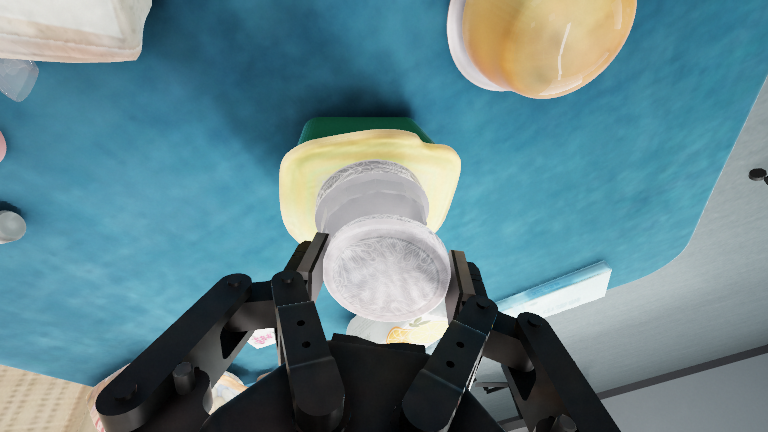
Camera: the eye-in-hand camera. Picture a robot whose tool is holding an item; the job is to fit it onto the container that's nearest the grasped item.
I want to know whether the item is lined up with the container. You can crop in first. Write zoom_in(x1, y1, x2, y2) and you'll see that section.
zoom_in(280, 140, 490, 350)
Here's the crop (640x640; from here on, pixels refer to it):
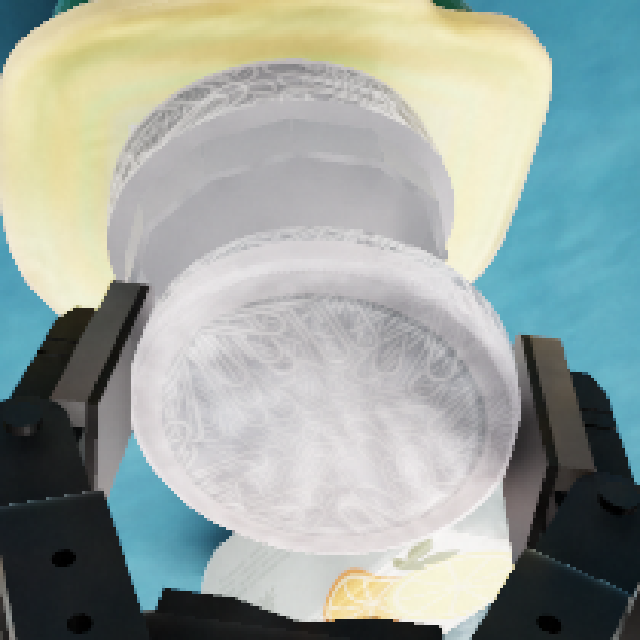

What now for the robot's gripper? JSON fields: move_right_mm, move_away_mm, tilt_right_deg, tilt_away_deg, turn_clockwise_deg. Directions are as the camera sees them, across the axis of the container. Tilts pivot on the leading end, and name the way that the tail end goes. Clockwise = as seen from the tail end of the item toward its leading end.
{"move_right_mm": -1.9, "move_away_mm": -7.8, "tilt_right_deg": 12, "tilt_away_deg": 15, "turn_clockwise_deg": 0}
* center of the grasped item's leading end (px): (326, 384)
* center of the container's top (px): (291, 273)
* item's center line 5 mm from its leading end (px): (323, 404)
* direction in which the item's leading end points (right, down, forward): [0.08, -0.54, 0.84]
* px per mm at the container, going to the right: 5.8
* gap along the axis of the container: 18.7 mm
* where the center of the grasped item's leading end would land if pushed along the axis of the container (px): (308, 299)
